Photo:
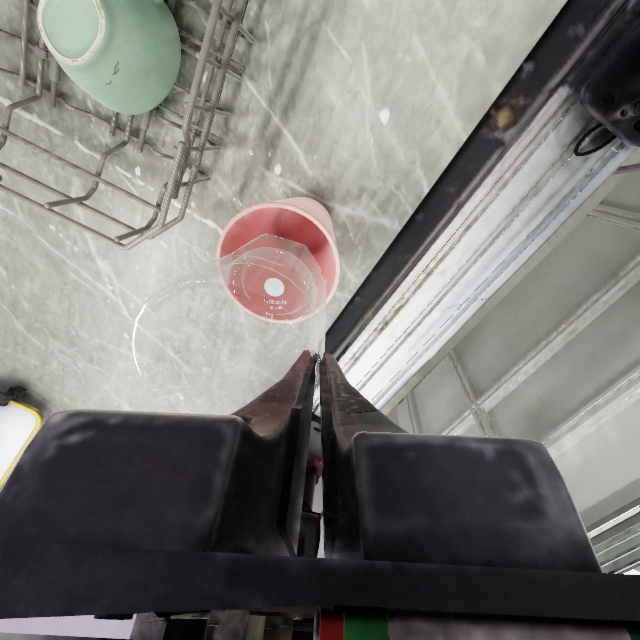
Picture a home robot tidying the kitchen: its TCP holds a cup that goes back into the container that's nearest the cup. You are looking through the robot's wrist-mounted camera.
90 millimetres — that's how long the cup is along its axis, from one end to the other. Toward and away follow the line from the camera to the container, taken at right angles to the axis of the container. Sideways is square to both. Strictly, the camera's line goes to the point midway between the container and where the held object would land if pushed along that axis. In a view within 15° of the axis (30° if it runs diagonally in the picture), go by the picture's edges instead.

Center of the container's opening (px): (277, 268)
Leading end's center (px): (276, 283)
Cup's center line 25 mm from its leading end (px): (266, 300)
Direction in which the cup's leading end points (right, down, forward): [0.13, -0.51, 0.85]
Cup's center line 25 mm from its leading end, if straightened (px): (267, 298)
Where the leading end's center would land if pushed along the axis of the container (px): (282, 272)

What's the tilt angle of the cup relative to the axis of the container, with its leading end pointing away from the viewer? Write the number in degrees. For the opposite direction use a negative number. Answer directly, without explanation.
-4

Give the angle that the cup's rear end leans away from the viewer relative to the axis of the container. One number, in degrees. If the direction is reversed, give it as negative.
+4

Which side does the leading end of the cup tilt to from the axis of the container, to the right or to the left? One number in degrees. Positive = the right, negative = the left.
0
